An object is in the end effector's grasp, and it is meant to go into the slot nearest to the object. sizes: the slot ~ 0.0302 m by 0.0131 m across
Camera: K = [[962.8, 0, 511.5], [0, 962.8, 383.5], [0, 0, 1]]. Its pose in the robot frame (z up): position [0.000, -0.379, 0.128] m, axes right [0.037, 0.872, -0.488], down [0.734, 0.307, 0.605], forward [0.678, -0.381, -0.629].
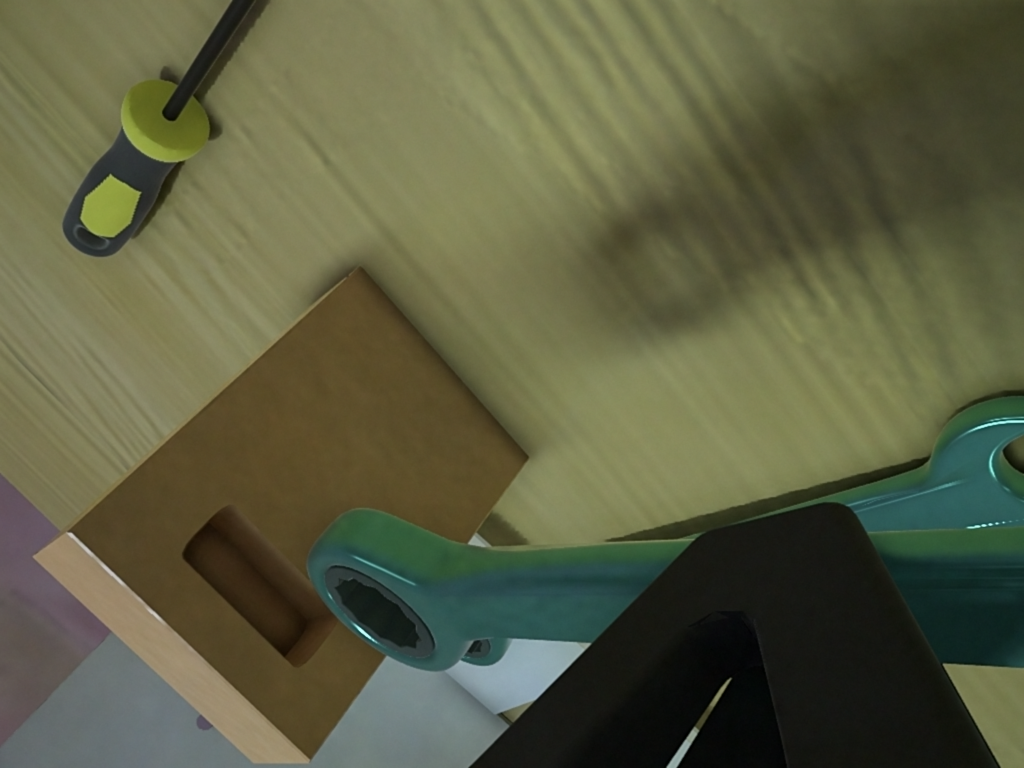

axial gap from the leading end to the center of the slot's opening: 33.9 mm
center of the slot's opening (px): (264, 585)
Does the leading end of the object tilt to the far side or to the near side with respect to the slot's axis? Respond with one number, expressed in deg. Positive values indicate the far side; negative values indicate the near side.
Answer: -2
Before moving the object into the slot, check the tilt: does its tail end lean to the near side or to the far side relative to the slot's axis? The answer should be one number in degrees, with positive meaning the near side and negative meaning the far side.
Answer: -2
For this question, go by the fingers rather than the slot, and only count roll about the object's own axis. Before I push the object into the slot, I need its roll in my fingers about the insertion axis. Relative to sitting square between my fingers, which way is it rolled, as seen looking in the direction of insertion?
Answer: Counterclockwise
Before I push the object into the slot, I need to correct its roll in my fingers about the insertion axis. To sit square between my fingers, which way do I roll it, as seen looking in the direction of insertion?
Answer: Clockwise
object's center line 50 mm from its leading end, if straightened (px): (561, 528)
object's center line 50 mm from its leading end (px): (587, 593)
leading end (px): (346, 590)
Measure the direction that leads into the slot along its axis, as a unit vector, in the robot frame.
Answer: [0.70, -0.71, 0.00]
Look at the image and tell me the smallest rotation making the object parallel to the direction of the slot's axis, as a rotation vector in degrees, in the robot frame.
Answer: [-2, -2, 8]
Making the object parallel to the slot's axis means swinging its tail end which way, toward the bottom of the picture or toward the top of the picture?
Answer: up
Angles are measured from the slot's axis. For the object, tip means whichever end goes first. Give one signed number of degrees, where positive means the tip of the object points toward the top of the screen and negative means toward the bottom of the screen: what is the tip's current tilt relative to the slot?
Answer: 9
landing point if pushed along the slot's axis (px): (254, 616)
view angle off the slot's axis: 24°
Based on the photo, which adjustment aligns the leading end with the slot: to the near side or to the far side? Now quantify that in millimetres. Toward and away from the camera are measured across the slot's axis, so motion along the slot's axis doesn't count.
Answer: far side, 3.1 mm
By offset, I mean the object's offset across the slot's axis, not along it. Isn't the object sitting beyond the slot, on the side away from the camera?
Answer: No
